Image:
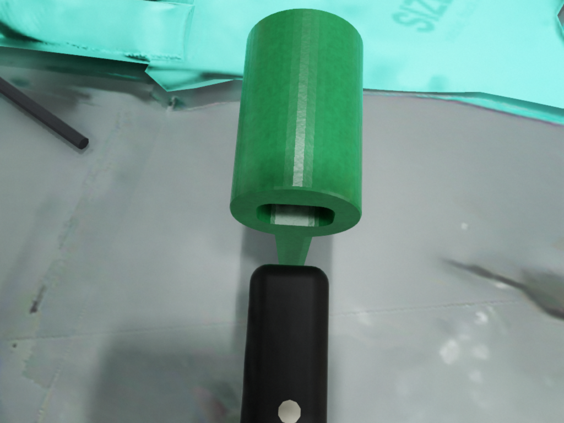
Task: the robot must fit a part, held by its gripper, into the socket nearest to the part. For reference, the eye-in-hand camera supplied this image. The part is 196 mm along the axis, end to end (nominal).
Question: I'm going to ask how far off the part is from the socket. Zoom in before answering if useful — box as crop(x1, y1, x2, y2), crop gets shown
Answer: crop(180, 160, 430, 410)
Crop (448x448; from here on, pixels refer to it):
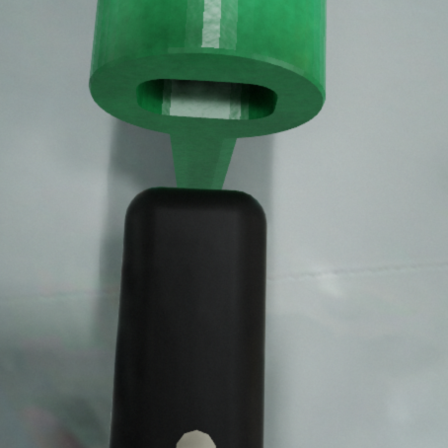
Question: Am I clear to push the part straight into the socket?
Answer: Yes. It's lined up and straight, so slide it straight in.
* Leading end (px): (196, 194)
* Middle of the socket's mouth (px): (206, 100)
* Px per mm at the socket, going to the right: 7.9
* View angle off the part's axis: 73°
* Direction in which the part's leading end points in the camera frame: [0.05, -0.92, 0.38]
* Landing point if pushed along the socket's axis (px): (202, 100)
